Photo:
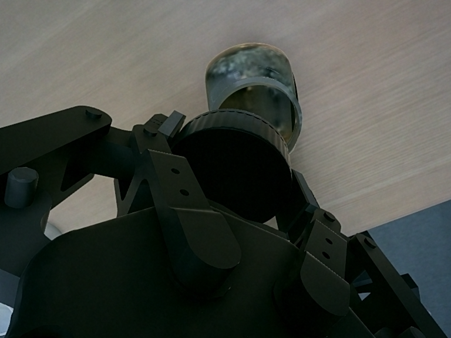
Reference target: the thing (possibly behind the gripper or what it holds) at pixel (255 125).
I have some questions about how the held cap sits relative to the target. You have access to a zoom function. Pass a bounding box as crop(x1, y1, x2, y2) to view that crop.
crop(80, 30, 340, 290)
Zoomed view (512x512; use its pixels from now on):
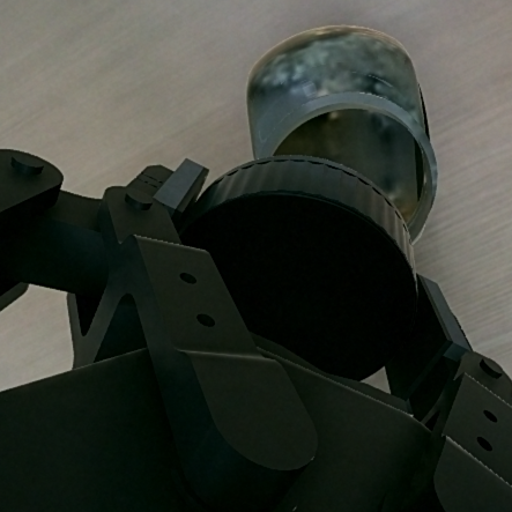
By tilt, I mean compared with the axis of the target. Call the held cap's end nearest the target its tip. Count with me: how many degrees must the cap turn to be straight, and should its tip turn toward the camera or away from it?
6 degrees, away from the camera.
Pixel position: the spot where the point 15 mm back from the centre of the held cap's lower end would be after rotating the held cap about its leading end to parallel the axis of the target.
(295, 290)
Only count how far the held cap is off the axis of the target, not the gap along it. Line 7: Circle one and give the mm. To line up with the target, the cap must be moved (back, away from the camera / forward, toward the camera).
Forward, toward the camera, 5 mm
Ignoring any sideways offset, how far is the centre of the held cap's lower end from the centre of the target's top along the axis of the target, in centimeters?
4.1 cm
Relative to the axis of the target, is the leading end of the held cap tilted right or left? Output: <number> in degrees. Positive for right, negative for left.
7
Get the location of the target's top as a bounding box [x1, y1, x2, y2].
[253, 91, 437, 269]
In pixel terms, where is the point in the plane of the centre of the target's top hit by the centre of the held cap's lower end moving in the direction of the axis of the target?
(294, 210)
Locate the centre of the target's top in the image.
(345, 188)
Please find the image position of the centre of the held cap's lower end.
(295, 263)
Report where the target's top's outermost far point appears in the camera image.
(355, 268)
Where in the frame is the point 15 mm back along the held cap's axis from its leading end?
(289, 295)
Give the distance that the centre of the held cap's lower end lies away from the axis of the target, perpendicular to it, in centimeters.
1.9 cm
